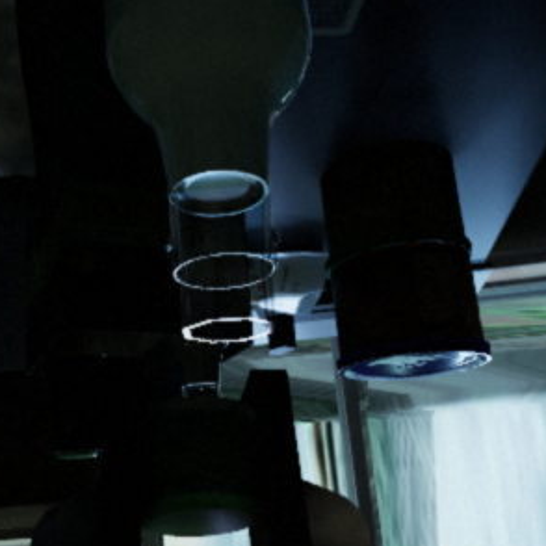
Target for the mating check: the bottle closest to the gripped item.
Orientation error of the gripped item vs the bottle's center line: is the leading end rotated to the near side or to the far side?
Far side

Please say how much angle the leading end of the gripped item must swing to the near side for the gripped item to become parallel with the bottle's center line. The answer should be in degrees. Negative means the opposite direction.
16

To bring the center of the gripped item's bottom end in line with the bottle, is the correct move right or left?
Right
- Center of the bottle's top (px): [229, 330]
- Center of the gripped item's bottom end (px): [196, 421]
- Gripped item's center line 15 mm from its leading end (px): [199, 493]
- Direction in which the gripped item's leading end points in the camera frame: [-0.06, -0.86, 0.50]

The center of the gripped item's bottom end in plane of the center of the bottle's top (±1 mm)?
No
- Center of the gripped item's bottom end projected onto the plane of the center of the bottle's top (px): [191, 333]
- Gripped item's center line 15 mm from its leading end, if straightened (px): [200, 497]
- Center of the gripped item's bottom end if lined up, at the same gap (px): [235, 418]
